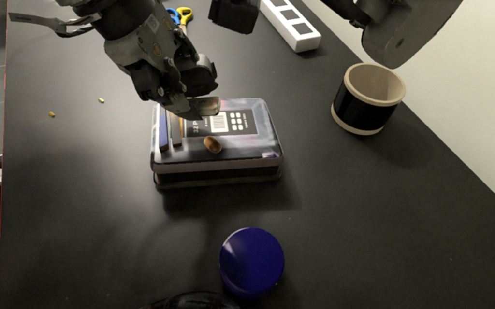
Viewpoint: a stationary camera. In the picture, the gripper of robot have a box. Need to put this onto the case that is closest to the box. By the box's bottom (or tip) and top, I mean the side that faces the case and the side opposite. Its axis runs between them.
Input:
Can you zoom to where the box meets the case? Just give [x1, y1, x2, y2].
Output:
[80, 0, 330, 250]
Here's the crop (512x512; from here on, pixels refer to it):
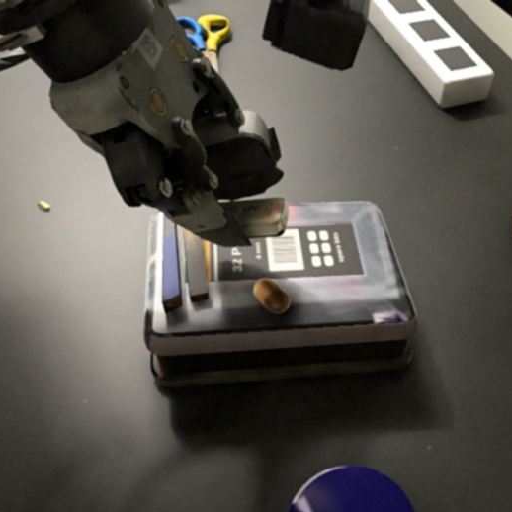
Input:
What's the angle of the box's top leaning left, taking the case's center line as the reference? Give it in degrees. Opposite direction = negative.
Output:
14
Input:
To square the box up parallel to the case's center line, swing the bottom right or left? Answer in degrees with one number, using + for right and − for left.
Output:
-14
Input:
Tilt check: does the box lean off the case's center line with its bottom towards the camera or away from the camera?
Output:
towards
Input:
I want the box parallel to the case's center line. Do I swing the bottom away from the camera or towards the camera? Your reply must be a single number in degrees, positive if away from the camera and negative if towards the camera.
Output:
6
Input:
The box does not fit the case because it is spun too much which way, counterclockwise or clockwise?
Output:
clockwise
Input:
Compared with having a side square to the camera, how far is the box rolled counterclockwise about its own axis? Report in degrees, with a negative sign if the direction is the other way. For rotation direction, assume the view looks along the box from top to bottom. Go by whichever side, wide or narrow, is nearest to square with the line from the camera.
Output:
-26
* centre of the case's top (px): (278, 260)
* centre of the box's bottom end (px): (244, 226)
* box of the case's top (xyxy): [146, 199, 414, 336]
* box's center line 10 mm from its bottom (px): (239, 213)
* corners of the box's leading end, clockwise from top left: (207, 215), (291, 209), (284, 238), (196, 243)
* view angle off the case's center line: 41 degrees
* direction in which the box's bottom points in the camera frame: [0.17, 0.64, 0.75]
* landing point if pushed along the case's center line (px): (246, 259)
